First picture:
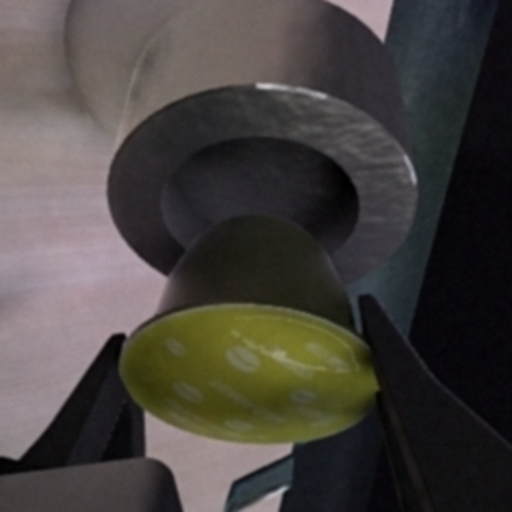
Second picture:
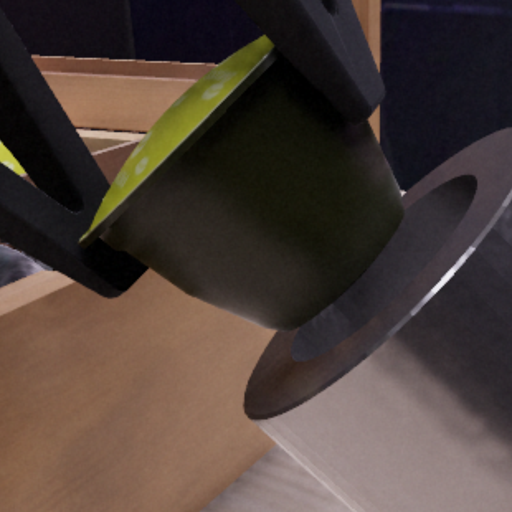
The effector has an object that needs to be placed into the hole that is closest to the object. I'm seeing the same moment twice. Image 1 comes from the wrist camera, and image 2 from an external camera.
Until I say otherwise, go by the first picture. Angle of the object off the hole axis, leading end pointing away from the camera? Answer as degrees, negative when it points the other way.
1

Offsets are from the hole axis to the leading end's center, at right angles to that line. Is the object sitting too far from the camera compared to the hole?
Yes

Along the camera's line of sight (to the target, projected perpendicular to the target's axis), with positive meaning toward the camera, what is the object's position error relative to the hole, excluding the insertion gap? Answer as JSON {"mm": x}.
{"mm": -8.7}
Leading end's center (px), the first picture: (257, 253)
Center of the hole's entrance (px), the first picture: (259, 212)
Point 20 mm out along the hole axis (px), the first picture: (256, 280)
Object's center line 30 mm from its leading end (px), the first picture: (250, 363)
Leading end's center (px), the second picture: (346, 272)
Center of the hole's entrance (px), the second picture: (382, 265)
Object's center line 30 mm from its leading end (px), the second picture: (217, 146)
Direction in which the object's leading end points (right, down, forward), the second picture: [0.68, 0.68, 0.28]
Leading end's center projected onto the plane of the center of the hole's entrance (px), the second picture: (367, 293)
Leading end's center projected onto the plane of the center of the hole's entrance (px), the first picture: (258, 237)
